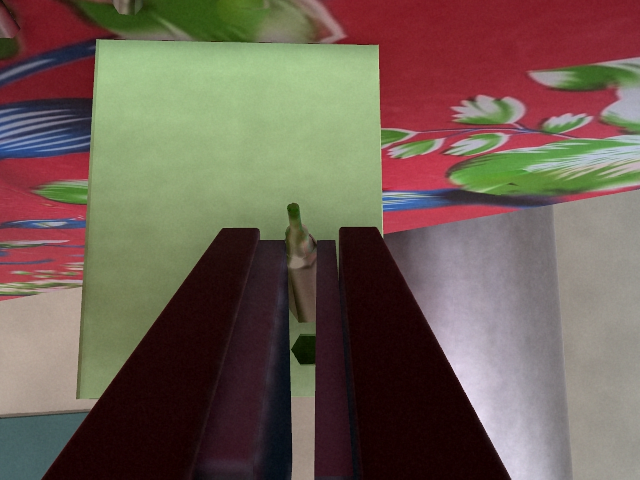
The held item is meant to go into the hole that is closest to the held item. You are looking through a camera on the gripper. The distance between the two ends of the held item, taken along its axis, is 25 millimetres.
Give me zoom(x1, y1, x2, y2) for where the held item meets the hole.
zoom(170, 200, 430, 460)
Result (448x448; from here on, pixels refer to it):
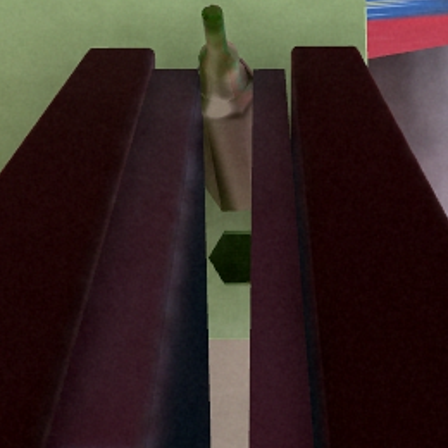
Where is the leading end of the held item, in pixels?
[238, 190]
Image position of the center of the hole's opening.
[241, 257]
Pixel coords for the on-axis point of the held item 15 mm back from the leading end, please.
[224, 95]
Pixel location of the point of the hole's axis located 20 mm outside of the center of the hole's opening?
[251, 256]
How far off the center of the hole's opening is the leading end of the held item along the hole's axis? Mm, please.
Can't tell exactly when looking along the axis: about 24 to 36 mm. A side view would settle it.
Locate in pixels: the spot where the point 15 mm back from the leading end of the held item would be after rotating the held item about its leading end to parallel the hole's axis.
[248, 174]
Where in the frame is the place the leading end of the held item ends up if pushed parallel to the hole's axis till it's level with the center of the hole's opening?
[227, 208]
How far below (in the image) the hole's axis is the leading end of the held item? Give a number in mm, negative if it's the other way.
-5
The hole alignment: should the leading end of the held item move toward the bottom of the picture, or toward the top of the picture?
Down
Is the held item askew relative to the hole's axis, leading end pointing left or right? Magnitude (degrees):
Right, 6°
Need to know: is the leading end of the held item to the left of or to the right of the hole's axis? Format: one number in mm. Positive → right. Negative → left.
-1
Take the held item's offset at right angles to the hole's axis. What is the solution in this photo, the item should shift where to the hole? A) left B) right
B
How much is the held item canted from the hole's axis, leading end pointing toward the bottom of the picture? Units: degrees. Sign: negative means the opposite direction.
+20
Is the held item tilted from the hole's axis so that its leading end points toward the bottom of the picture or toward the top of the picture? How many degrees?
Down, 20°
